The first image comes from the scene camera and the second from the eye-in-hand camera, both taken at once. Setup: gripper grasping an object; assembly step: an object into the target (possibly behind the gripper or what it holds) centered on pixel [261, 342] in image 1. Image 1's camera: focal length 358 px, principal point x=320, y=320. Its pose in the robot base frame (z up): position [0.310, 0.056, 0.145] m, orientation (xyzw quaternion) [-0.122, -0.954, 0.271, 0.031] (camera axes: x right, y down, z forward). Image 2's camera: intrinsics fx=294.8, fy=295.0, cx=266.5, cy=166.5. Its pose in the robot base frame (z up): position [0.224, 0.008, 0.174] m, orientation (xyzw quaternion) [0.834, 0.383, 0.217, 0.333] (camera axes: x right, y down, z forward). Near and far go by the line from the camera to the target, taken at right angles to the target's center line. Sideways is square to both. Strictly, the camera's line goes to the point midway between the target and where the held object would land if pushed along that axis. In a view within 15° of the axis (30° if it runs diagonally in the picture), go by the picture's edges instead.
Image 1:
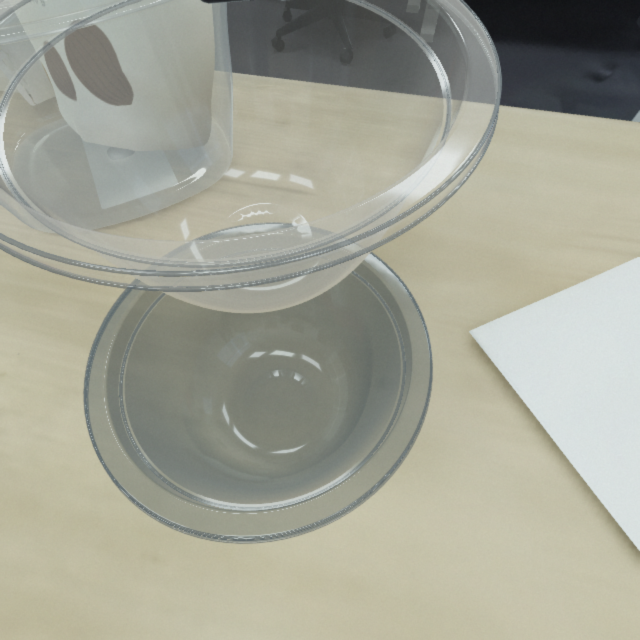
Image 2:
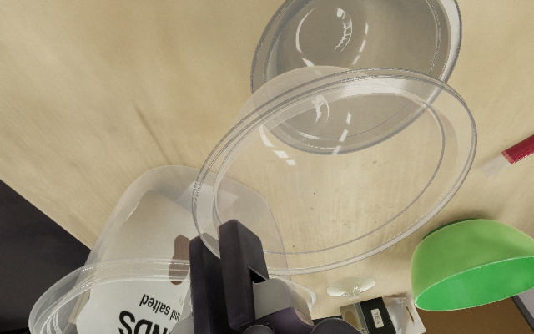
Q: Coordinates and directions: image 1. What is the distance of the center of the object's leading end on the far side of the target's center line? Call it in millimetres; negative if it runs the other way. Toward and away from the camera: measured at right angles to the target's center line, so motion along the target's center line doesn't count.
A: 30
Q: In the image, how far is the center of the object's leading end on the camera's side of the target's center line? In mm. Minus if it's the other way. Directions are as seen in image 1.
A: -30
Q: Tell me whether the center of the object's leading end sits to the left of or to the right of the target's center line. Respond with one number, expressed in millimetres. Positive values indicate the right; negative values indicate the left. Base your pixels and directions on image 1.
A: 8
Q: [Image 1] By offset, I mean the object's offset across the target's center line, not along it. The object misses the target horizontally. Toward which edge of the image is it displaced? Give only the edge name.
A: right
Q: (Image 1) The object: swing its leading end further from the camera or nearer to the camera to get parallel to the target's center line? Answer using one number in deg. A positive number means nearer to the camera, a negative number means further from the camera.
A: 5
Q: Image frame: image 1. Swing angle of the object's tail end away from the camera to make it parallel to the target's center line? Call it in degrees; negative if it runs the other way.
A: 5
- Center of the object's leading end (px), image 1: x=263, y=241
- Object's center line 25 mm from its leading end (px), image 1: x=249, y=176
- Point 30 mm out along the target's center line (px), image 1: x=240, y=275
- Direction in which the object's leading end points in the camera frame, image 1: [0.00, 0.44, 0.90]
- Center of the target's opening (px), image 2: x=354, y=81
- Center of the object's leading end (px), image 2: x=296, y=118
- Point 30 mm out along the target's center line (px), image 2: x=377, y=120
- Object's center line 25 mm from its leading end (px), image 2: x=312, y=152
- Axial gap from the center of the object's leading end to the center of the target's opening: 8 mm
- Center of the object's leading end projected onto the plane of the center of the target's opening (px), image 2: x=293, y=108
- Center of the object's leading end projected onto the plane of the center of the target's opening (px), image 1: x=267, y=259
